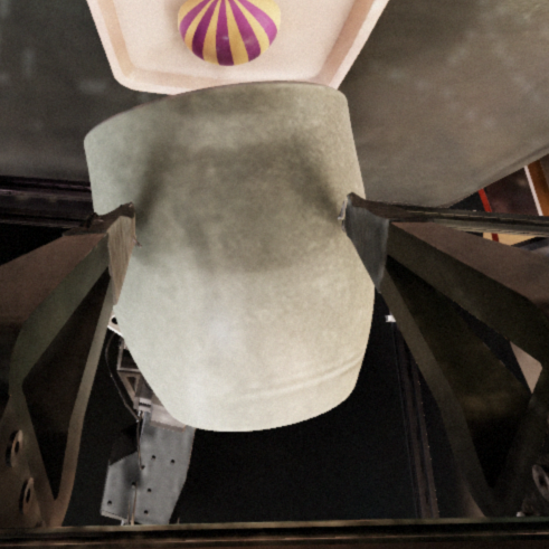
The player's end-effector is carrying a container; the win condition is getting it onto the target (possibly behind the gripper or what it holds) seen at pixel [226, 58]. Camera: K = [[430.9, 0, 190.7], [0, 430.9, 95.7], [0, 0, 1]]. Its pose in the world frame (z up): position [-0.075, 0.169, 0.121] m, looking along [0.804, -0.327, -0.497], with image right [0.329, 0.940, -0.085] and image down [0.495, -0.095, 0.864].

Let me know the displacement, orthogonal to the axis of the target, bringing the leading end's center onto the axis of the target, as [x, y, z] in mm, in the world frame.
[-1.6, 4.2, 0.0]
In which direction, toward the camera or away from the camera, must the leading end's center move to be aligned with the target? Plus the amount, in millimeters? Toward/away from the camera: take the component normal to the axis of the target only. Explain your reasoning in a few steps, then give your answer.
Leading end at (215, 126), target at (226, 58)
Gap along the axis ≈ 38.7 mm
Pushed straight on, it lands at (220, 61)
Its miss has a component of 3.1 px away from the camera
Scale that way ≈ 1.08 px/mm
Offset = 3.1 / 1.08 = 2.9 mm
Answer: 2.9 mm toward
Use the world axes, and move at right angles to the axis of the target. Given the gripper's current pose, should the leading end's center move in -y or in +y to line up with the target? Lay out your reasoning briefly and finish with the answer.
Move right ≈ 3.6 mm, along [0.30, 0.95, 0.00]
Move away from the camera ≈ -2.9 mm, along [0.95, -0.30, 0.00]
y: 3.6 × 0.95 + -2.9 × -0.3 = 4.3 mm
Answer: +y
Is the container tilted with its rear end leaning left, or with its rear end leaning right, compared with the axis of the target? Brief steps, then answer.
Leading end at (215, 126)
50 mm back along its center line: (233, 233)
If it were straight, that would be at (209, 231)
The difference has a component of 24.9 px right
At about 2.28 px/mm, that's 24.9 / 2.28 = 10.9 mm
Its rear end leans asin(10.9 / 50) = 13° that way, so its leading end points left
Answer: Right
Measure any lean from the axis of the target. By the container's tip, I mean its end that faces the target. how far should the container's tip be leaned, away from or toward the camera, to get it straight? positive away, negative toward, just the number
+12°
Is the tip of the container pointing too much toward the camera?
Yes
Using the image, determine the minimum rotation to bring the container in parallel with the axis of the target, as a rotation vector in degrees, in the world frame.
[9, -15, 0]
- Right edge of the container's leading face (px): (341, 107)
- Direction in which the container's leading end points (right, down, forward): [-0.14, -0.94, 0.32]
